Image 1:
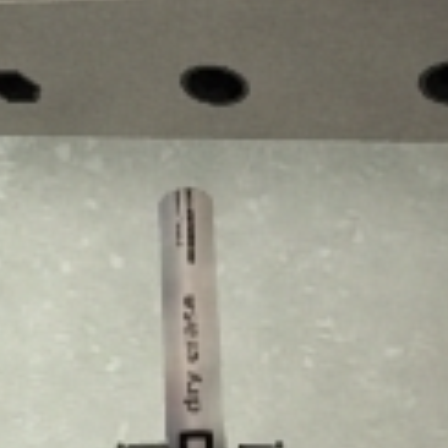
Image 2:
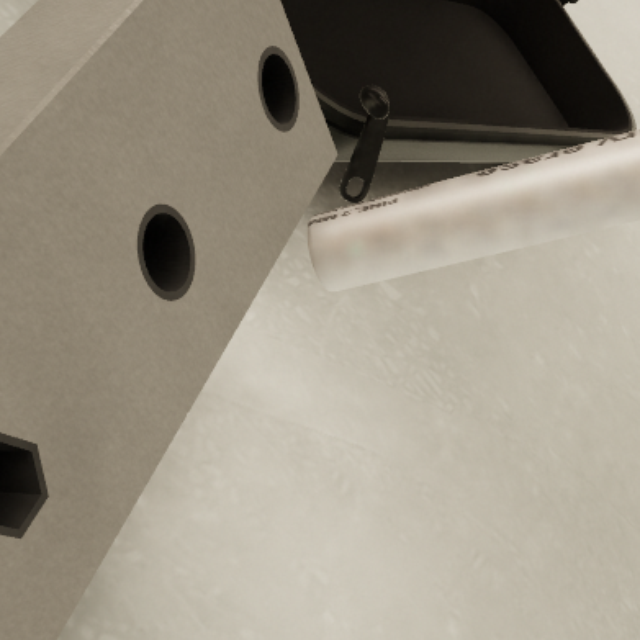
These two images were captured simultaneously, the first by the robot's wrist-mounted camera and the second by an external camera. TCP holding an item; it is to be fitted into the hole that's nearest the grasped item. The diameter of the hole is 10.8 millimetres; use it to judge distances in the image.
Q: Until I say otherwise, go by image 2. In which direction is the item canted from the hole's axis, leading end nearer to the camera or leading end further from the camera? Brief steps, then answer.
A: If it were straight, the item would be seen about 62° from end-on
It's seen about 73° from end-on
Its rear end leans 73 - 62 = 11° further from the camera, so its leading end points nearer to the camera
So: nearer
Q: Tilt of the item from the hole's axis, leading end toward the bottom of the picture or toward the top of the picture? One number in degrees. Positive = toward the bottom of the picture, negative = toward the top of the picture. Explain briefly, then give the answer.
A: Leading end at [319, 254]
30 mm back along its center line: [548, 197]
If it were straight, that would be at [544, 237]
The difference has a component of 39.8 px toward the top of the picture
At about 8.67 px/mm, that's 39.8 / 8.67 = 4.6 mm
Its rear end leans asin(4.6 / 30) = 9° that way, so its leading end points toward the bottom of the picture
So: 9
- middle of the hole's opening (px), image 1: [214, 85]
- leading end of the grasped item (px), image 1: [185, 200]
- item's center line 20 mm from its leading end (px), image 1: [189, 296]
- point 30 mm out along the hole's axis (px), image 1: [181, 225]
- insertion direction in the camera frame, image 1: [0.25, -0.94, 0.25]
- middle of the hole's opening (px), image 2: [167, 252]
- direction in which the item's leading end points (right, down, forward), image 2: [-0.94, 0.16, 0.29]
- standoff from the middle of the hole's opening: 24.0 mm
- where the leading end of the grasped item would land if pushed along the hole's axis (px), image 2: [170, 266]
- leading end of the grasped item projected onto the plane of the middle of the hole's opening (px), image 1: [211, 90]
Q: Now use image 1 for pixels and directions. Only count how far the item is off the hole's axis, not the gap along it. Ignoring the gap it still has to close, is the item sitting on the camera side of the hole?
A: No
